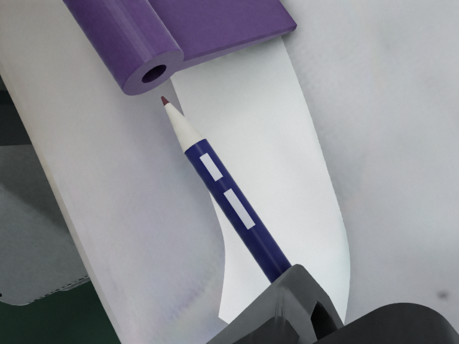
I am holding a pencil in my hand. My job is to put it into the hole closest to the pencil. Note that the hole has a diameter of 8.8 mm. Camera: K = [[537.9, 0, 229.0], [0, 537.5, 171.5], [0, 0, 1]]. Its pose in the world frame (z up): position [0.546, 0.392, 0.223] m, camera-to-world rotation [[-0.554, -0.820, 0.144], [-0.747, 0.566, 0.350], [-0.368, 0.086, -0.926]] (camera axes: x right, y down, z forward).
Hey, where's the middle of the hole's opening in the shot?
(154, 73)
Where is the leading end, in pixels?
(161, 96)
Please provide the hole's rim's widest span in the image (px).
29
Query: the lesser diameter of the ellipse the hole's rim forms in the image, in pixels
11
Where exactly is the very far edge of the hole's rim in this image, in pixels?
(157, 78)
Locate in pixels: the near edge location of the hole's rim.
(151, 69)
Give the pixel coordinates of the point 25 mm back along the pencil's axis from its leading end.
(209, 167)
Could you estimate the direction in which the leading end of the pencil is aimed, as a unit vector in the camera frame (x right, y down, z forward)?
[-0.56, -0.82, 0.10]
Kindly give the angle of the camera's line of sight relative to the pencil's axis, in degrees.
73
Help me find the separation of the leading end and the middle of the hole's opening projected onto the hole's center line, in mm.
9
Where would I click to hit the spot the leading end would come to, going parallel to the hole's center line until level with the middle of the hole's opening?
(145, 72)
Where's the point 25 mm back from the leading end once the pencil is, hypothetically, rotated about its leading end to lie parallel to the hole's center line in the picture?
(208, 166)
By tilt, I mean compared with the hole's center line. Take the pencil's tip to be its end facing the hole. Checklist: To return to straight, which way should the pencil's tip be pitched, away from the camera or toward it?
The tip should be pitched 2° away from the camera.
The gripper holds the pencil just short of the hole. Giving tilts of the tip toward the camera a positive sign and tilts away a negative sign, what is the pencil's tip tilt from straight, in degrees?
+2°
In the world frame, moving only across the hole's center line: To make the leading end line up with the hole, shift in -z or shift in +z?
-z
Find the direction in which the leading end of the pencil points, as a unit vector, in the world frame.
[1.00, -0.01, 0.04]
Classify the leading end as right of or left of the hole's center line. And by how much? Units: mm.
2 mm left
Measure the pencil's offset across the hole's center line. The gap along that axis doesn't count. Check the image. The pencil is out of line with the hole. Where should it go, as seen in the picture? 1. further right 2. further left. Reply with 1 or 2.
1
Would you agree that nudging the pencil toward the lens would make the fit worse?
Yes
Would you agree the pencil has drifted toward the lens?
Yes
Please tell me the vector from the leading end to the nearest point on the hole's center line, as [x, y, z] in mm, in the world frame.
[0.0, 0.1, -5.4]
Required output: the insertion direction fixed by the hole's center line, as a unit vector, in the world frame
[1.00, 0.00, 0.00]
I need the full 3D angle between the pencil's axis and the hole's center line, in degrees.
2
